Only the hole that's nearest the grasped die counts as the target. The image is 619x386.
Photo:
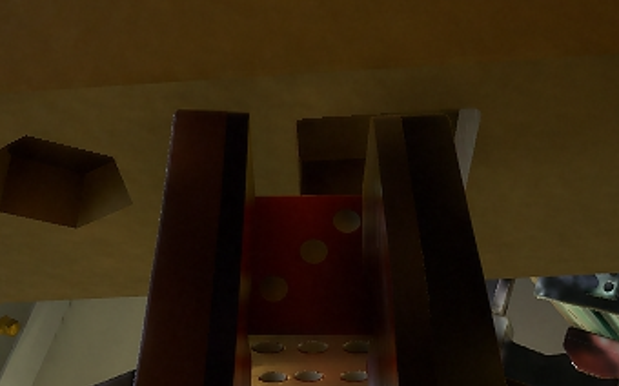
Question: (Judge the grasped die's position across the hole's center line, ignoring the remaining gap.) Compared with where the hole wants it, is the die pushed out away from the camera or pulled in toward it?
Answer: Pulled in
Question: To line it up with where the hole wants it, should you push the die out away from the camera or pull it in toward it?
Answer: Push out
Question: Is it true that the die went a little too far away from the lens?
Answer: No
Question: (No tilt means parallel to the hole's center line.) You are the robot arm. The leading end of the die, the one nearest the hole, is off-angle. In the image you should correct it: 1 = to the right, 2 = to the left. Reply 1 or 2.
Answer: 2
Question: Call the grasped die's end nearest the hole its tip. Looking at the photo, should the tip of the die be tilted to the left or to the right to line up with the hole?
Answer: To the left.
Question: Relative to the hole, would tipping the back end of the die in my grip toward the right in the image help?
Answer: Yes
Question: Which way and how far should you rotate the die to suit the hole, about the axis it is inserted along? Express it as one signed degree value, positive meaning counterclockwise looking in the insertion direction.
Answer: +2.4°
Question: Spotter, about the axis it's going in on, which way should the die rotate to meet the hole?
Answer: Counterclockwise
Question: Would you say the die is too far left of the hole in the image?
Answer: Yes
